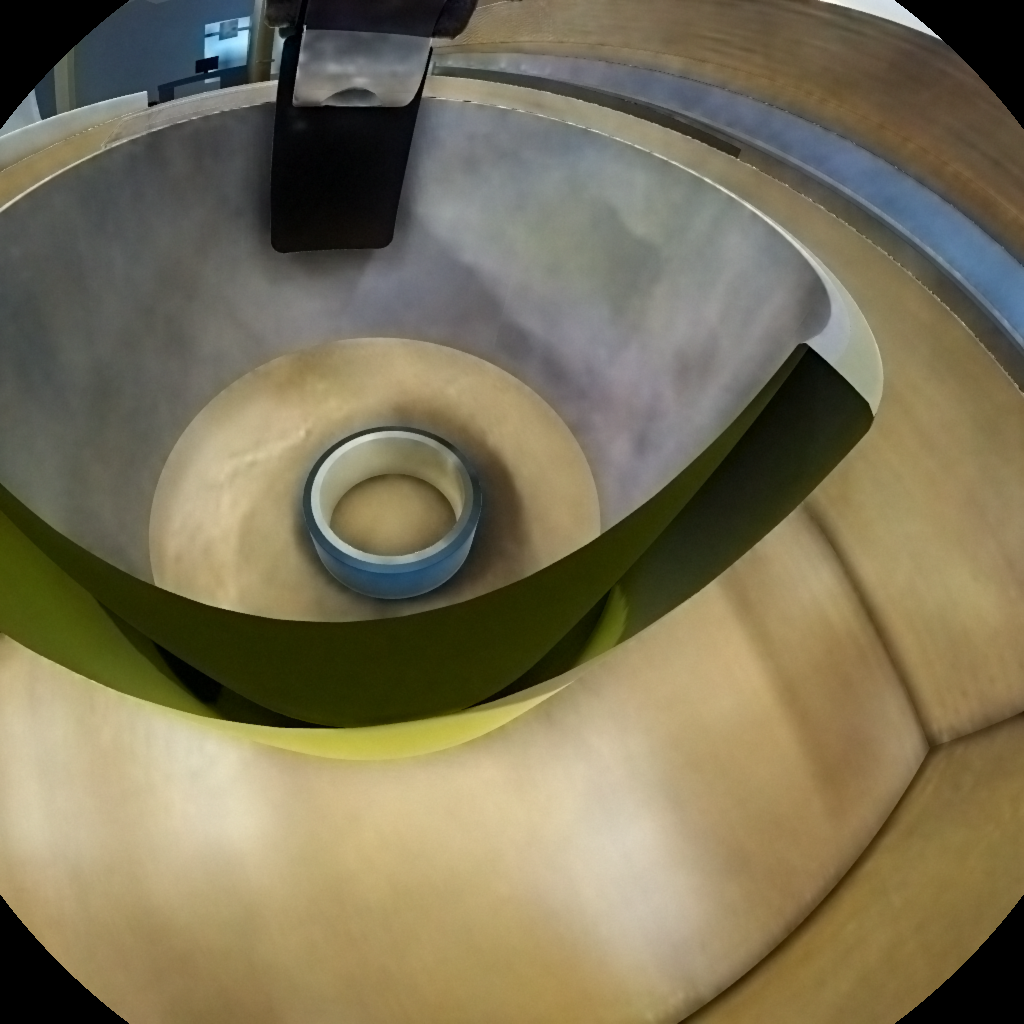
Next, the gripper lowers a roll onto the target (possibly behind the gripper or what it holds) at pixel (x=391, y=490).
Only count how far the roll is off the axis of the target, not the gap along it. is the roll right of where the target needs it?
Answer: no
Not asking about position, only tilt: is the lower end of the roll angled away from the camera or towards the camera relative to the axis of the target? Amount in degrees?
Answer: 0°
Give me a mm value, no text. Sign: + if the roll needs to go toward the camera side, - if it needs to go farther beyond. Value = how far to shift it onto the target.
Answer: -4
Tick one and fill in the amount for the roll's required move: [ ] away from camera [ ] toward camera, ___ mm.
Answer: Away from camera, 4 mm
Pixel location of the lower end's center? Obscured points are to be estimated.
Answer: (369,475)
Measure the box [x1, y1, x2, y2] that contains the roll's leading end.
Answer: [129, 328, 621, 757]
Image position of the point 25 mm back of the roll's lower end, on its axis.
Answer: (362,349)
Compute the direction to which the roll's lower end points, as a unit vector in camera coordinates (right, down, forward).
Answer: [-0.21, 0.55, 0.81]
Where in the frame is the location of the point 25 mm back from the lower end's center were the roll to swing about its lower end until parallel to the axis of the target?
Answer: (361,348)
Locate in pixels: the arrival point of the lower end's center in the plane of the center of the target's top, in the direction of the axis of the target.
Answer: (372,511)
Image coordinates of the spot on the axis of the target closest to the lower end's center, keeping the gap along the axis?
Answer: (390,453)
